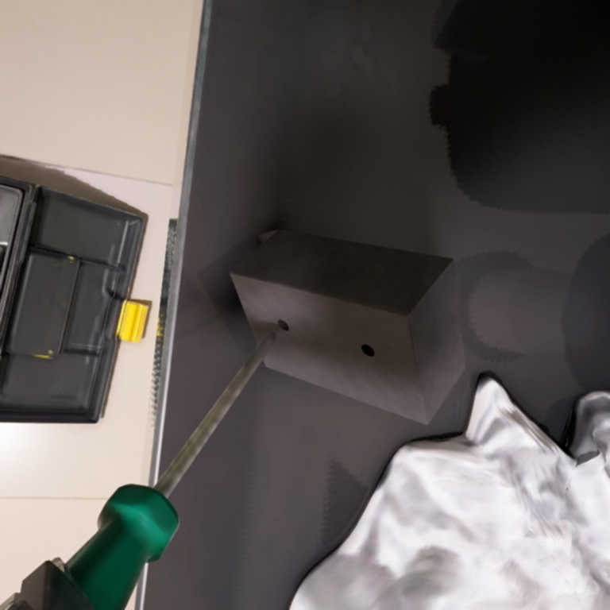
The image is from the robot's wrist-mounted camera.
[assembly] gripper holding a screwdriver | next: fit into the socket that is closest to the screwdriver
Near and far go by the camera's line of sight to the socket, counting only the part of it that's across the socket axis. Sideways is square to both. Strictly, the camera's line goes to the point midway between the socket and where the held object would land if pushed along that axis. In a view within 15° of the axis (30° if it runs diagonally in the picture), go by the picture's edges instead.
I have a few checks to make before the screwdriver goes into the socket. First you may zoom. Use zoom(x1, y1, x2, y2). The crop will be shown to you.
zoom(220, 320, 330, 430)
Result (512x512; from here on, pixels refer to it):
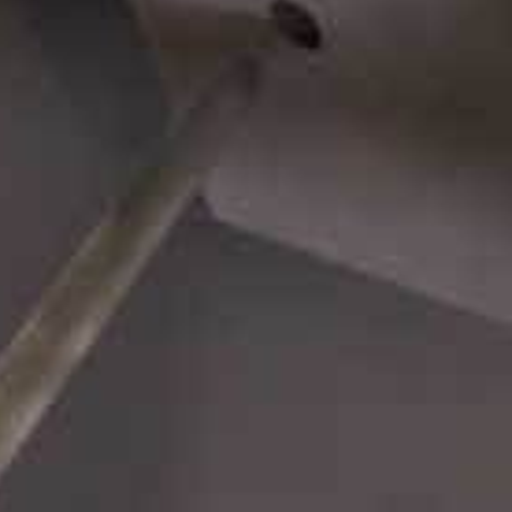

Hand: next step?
Swing the screwdriver's back end 5° left and 28° to the far side, pivoting on its leading end. Then push it straight in.
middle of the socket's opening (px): [295, 24]
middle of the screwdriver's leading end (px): [246, 71]
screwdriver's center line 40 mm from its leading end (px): [71, 319]
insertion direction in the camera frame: [0.58, -0.59, 0.56]
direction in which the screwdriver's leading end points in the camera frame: [0.27, -0.40, 0.88]
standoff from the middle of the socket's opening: 0.68 cm
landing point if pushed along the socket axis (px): [294, 22]
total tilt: 28°
